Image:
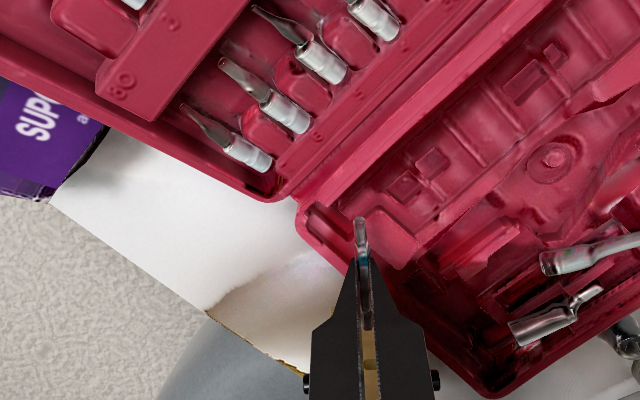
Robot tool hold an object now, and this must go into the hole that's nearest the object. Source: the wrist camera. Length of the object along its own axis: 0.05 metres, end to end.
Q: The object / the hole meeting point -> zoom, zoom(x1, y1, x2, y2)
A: zoom(300, 250, 450, 400)
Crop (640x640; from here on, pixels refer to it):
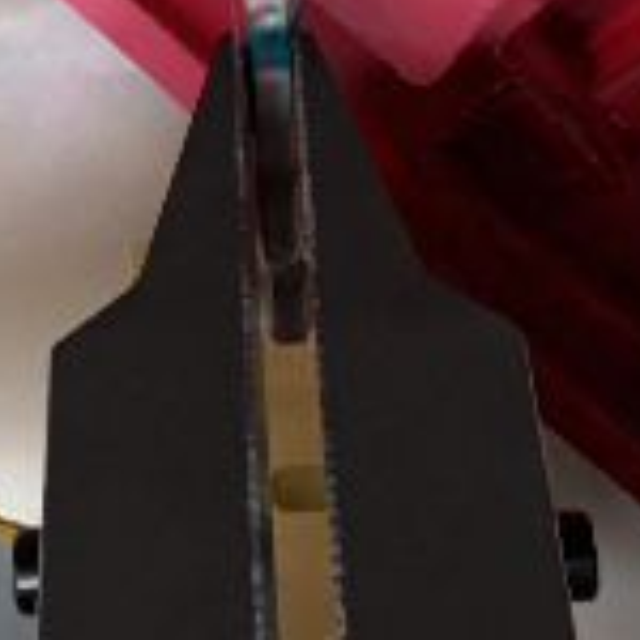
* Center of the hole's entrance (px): (302, 488)
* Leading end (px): (289, 327)
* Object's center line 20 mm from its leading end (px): (279, 163)
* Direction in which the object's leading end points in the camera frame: [0.10, 0.82, 0.57]

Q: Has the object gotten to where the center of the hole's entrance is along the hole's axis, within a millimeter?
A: No
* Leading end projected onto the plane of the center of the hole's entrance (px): (302, 491)
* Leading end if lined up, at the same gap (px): (288, 324)
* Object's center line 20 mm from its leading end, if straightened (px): (273, 128)

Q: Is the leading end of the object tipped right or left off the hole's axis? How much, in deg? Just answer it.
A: 1° left

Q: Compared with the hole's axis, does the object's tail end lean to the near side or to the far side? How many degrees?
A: 13° to the near side

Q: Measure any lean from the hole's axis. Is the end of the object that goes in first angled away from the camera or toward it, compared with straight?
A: away
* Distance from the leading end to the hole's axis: 0.5 mm
